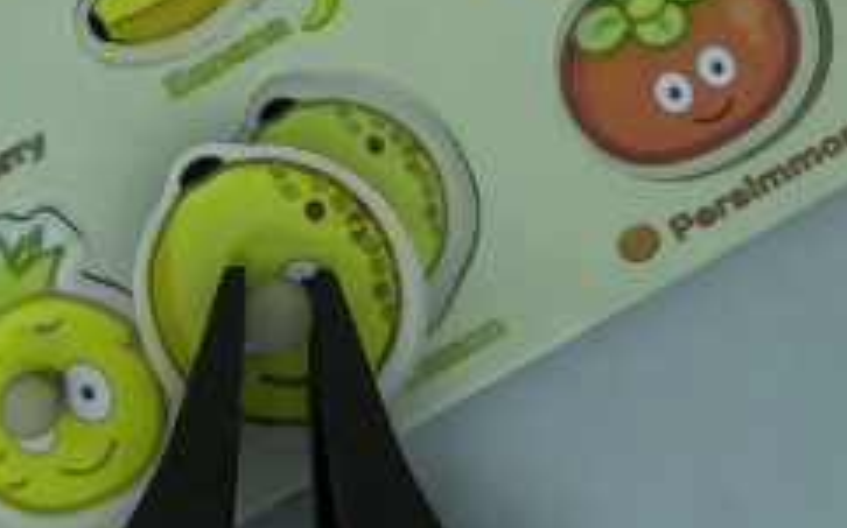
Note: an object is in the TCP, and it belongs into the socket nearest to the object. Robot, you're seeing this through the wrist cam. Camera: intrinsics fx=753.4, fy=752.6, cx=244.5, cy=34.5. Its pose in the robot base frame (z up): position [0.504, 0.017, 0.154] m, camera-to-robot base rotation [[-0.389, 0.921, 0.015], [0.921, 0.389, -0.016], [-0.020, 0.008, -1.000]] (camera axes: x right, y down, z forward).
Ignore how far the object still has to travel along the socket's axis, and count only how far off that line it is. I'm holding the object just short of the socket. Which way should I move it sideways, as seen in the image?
Right.

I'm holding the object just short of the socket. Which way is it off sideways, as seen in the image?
Left.

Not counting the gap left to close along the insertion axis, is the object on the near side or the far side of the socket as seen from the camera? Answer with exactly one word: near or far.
far

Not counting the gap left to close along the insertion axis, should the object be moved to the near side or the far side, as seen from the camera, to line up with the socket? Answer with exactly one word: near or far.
near

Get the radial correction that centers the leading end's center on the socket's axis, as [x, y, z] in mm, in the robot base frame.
[-15.3, 8.5, 0.0]

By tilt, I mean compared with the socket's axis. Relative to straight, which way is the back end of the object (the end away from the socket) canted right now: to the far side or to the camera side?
Camera side

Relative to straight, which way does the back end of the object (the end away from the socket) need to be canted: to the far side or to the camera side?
Far side

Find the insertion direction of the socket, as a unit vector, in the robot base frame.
[0.00, 0.00, -1.00]

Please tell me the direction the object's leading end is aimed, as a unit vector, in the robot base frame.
[0.07, 0.03, -1.00]
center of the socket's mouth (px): [346, 210]
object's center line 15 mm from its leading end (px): [280, 317]
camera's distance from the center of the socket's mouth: 15.2 cm

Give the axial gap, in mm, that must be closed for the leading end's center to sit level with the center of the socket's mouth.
Unclear when looking along the axis: roughly 9 to 25 mm. A look from the side would help.
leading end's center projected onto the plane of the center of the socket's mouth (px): [276, 265]
